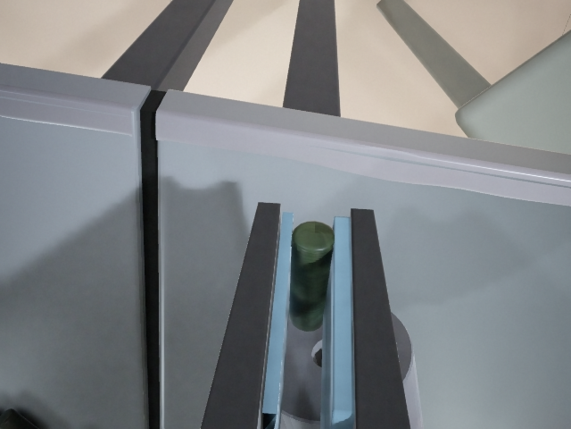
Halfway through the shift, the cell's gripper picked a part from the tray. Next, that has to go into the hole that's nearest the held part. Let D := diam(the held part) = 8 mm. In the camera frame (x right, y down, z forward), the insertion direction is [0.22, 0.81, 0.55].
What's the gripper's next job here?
Tilt the part's tail end 9° left and 22° away from the camera, pivoting on its leading end. Shift the part 3.5 mm right and 3.5 mm toward the camera. Then push it straight in.
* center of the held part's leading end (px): [306, 317]
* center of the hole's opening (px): [331, 352]
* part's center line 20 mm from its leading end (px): [311, 273]
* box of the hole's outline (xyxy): [311, 336, 352, 368]
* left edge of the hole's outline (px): [311, 357]
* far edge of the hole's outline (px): [327, 337]
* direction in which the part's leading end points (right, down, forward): [-0.01, 0.59, 0.81]
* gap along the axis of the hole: 8.9 mm
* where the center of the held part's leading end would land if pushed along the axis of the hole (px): [314, 344]
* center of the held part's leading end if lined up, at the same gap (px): [325, 324]
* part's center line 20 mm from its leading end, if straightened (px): [287, 249]
